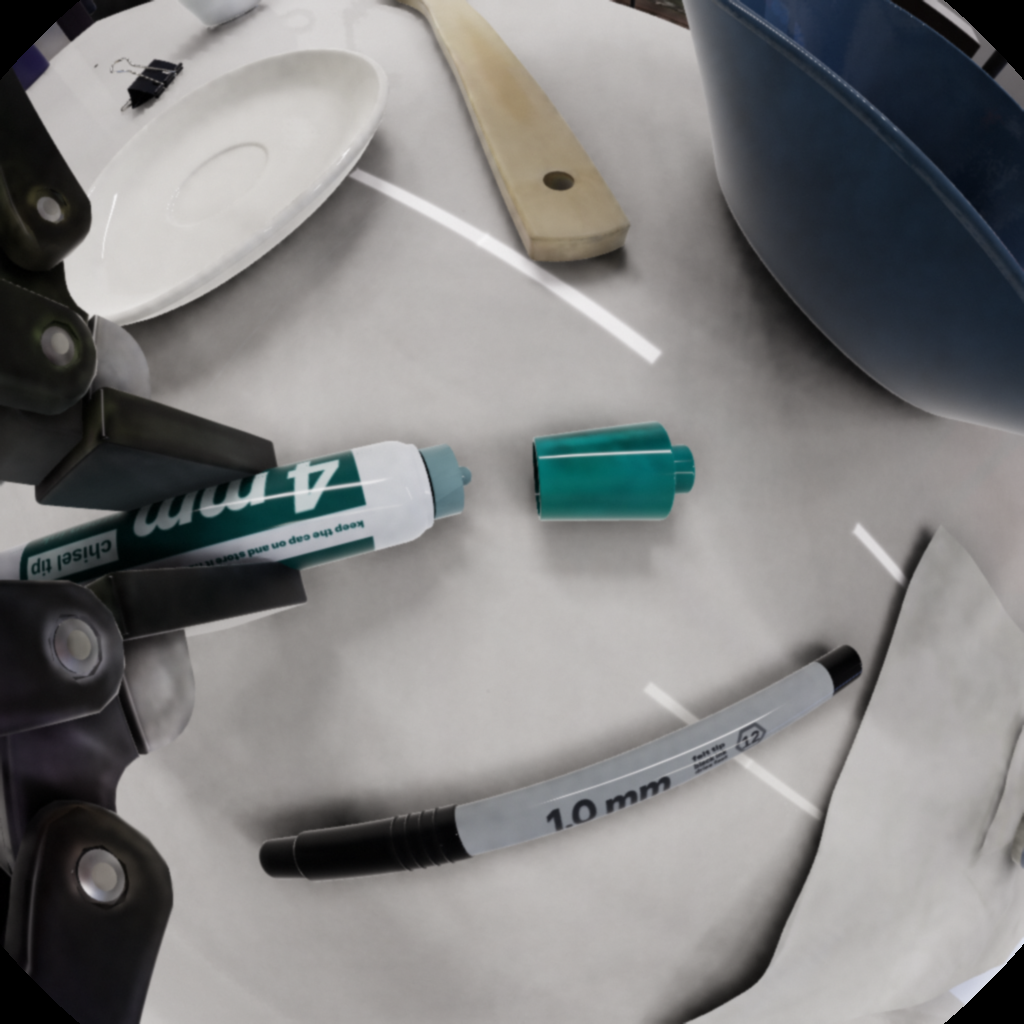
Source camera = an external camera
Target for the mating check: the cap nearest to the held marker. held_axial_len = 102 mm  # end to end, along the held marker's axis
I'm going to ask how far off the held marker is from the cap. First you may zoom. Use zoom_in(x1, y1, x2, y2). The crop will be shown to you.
zoom_in(160, 210, 590, 640)
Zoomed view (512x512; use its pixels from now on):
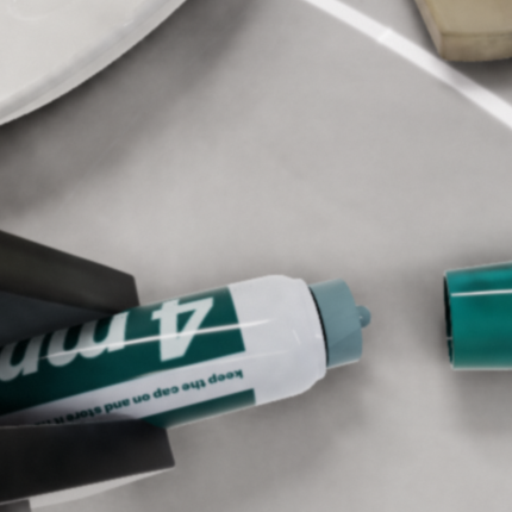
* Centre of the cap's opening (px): [448, 320]
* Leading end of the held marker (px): [370, 314]
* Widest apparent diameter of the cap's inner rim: 90 px
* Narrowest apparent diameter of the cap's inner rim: 5 px
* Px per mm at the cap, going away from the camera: 0.4
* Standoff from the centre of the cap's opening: 11.4 mm
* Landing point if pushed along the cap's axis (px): [446, 308]
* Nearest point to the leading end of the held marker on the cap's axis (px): [371, 326]

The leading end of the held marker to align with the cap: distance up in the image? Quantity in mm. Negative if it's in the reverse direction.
-1.7

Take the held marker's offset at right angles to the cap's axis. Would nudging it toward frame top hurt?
Yes

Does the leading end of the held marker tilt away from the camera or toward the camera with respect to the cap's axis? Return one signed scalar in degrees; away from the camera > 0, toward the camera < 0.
23

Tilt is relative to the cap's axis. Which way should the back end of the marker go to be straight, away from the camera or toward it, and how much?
Away from the camera, 23 degrees.

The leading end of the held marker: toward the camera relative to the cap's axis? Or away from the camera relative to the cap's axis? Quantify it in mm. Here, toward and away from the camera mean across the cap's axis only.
Hard to tell from this view: probably between 7.0 mm toward and 6.0 mm away. A closer look or another angle would help.
